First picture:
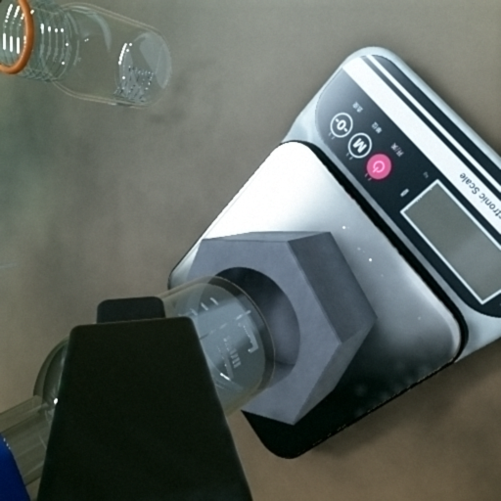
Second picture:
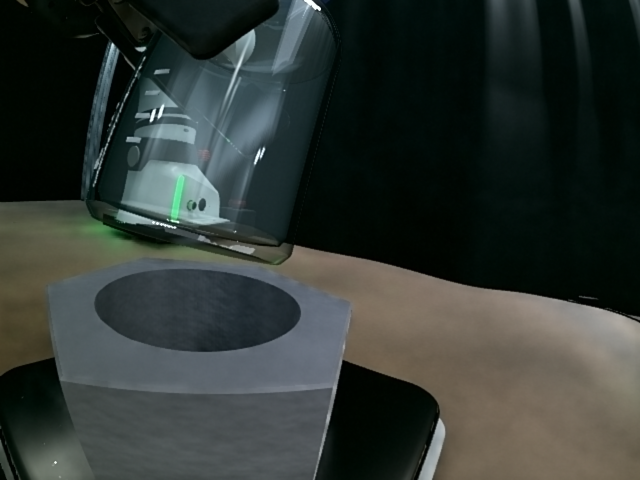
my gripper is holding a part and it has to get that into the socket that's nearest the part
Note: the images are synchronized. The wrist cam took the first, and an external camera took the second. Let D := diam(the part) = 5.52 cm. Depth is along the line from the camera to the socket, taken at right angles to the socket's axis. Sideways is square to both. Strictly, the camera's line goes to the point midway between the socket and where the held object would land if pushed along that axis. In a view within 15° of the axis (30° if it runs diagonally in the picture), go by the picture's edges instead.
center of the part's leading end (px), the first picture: (230,333)
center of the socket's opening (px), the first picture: (245,328)
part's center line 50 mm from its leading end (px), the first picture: (130,391)
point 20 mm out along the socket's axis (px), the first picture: (218,340)
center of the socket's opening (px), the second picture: (197,298)
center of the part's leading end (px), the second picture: (185,241)
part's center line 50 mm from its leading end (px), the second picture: (240,71)
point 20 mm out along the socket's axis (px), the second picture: (201,227)
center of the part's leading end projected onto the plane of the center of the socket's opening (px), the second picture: (183,301)
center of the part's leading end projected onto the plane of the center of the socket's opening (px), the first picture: (251,323)

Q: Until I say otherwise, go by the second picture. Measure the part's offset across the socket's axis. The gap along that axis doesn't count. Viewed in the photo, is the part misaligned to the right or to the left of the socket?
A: Left

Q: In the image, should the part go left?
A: No

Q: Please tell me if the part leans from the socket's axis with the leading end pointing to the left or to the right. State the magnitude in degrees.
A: left, 10°

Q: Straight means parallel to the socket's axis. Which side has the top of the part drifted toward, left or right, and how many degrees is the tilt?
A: Right, 10°

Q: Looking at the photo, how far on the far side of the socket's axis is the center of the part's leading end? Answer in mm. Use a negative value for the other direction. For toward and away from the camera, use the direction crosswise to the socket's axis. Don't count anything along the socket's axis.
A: -2.7

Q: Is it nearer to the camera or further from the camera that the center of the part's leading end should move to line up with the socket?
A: further

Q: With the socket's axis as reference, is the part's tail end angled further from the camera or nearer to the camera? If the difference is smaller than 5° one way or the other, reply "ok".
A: further

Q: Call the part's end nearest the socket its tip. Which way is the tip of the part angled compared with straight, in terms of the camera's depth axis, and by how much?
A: Toward the camera, 10°
